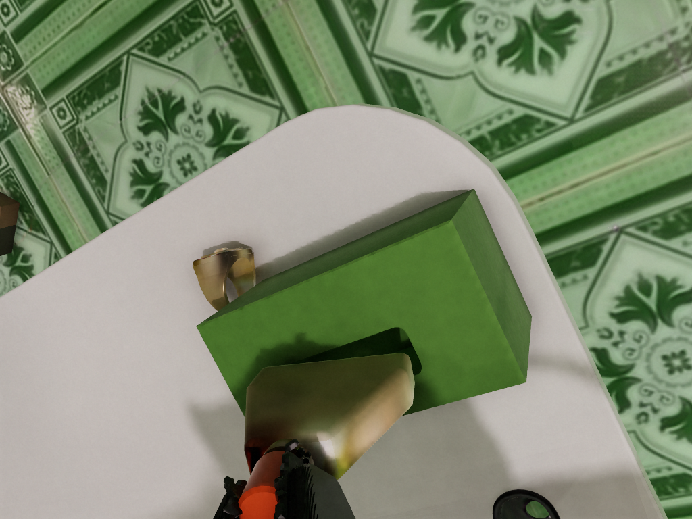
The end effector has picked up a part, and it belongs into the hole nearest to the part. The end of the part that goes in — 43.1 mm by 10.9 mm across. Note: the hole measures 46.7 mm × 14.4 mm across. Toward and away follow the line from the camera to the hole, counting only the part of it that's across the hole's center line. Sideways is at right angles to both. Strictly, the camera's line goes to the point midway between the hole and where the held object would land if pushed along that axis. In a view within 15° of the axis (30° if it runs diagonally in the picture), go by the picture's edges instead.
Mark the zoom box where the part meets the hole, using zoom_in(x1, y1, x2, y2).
zoom_in(140, 149, 510, 519)
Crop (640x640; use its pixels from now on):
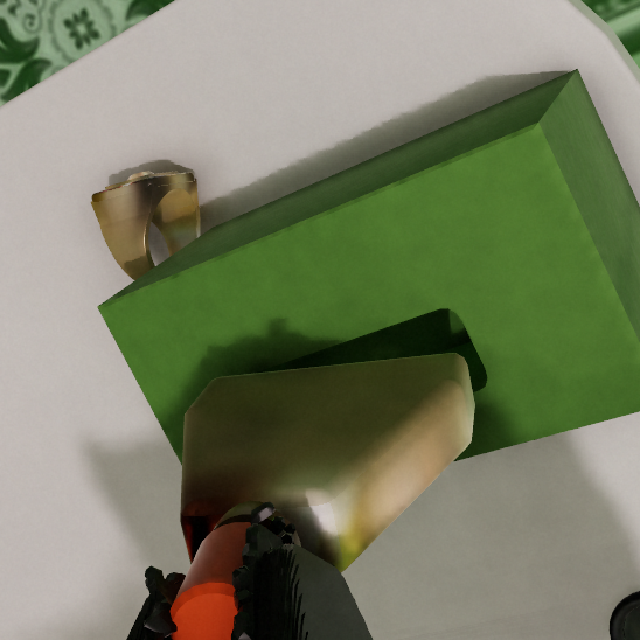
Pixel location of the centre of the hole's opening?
(345, 387)
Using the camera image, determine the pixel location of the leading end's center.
(340, 392)
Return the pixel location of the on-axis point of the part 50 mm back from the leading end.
(234, 580)
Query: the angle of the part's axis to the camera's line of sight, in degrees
28 degrees
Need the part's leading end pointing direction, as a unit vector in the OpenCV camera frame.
[0.22, -0.22, 0.95]
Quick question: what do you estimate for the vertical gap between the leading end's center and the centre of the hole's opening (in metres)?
0.0029 m
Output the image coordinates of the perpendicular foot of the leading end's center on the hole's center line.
(339, 395)
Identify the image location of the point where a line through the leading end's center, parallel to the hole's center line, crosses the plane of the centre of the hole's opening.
(346, 383)
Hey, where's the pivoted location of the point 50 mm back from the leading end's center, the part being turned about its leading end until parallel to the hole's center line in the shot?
(187, 602)
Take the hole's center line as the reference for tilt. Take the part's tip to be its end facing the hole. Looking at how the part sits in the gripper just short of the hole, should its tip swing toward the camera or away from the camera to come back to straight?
Its tip should swing 8° toward the camera.
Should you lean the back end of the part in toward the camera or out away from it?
away
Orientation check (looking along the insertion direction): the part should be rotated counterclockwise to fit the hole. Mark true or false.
True
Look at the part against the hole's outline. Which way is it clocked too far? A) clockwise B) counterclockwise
A
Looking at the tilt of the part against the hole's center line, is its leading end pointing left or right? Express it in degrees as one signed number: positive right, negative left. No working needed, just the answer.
-3
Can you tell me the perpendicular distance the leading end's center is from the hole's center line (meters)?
0.0007 m
